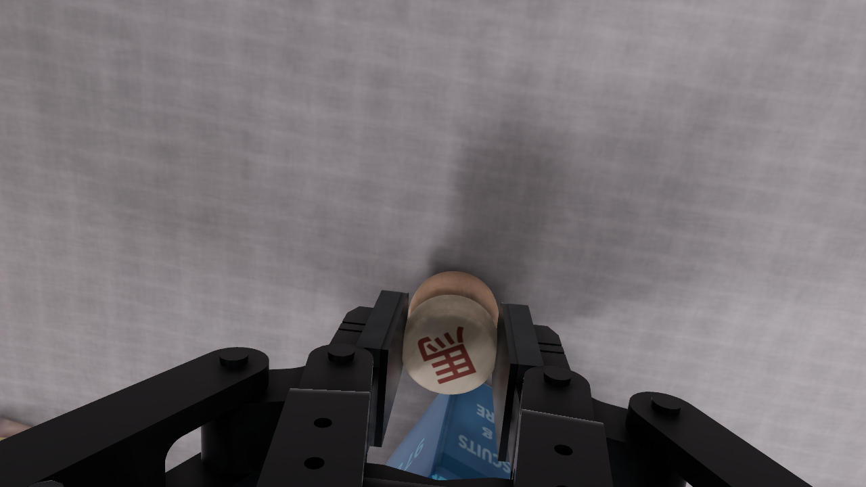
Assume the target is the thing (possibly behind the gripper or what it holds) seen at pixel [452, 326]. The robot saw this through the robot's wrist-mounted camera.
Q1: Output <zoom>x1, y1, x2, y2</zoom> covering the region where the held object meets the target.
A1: <zoom>390, 230, 560, 400</zoom>
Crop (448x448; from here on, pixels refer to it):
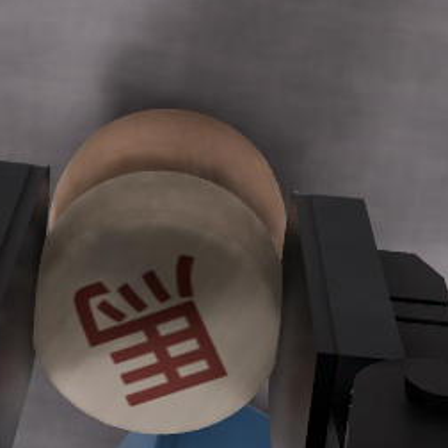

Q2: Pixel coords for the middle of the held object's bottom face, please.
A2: (160, 275)

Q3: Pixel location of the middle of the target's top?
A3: (164, 254)

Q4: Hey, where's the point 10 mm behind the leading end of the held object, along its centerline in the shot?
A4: (155, 328)

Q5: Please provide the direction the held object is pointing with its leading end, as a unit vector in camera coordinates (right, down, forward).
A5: [0.08, -0.36, 0.93]

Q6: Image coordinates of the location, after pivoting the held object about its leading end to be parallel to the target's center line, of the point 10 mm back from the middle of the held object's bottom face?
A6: (154, 331)

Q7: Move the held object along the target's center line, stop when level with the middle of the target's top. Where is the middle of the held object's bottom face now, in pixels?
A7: (163, 250)

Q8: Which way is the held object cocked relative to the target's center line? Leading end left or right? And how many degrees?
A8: 0°

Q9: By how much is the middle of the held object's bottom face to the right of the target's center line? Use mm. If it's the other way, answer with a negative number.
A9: -0.2

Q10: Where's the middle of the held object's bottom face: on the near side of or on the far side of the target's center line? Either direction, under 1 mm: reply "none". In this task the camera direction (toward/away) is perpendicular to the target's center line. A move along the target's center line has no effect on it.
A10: none

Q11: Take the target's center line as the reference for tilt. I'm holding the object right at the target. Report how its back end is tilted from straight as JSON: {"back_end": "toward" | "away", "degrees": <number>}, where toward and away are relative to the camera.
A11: {"back_end": "toward", "degrees": 2}

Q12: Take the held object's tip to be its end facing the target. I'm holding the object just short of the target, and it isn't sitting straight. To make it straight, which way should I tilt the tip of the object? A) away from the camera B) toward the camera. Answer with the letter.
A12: B

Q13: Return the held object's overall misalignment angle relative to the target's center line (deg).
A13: 2

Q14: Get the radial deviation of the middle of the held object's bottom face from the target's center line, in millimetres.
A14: 0.5
